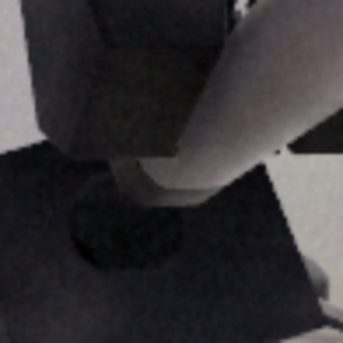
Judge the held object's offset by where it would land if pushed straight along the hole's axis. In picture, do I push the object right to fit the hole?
No
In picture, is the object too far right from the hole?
Yes
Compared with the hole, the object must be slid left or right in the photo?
Left
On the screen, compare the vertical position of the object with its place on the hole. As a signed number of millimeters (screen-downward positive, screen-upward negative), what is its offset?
-2.9 mm
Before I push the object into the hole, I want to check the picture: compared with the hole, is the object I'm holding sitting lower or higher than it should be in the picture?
higher
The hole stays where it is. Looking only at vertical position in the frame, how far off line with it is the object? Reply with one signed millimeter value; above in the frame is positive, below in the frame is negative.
+2.9 mm
